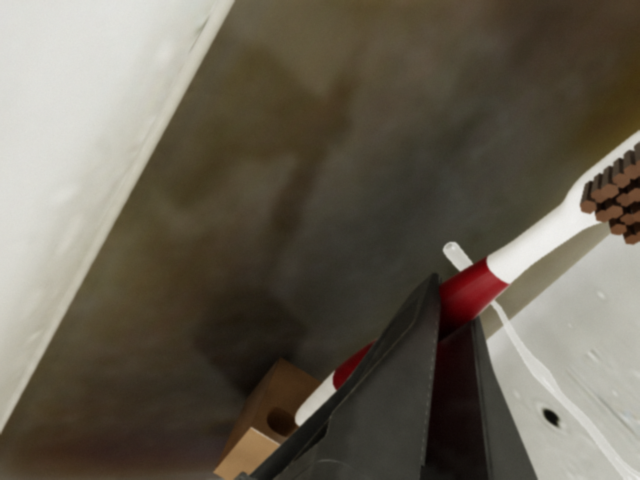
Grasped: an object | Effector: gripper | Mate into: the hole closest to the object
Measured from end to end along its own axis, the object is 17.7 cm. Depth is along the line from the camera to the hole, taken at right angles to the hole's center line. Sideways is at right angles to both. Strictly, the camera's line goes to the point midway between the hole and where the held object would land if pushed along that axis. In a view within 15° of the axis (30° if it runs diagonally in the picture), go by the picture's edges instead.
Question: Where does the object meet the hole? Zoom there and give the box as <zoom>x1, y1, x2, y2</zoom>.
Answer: <zoom>220, 370, 320, 470</zoom>
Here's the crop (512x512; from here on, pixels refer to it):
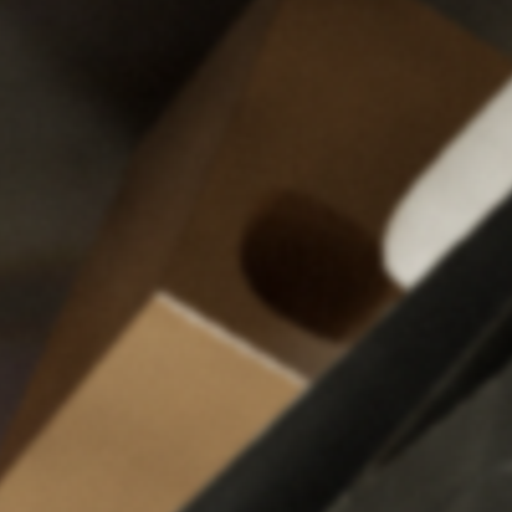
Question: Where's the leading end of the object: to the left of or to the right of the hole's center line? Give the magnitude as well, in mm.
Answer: Right, 5.3 mm
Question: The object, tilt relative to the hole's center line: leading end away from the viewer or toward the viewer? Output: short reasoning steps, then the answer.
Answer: If it were straight, the object would be seen about 45° from end-on
It's seen about 36° from end-on
Its back end leans 45 - 36 = 9° toward the viewer, so its leading end points away from the viewer
Answer: Away
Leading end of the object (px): [402, 266]
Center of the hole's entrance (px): [315, 265]
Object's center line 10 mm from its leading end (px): [464, 220]
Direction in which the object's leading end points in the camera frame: [-0.51, 0.58, 0.63]
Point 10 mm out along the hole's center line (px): [374, 198]
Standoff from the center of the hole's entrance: 5.8 mm
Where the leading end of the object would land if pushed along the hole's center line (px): [367, 305]
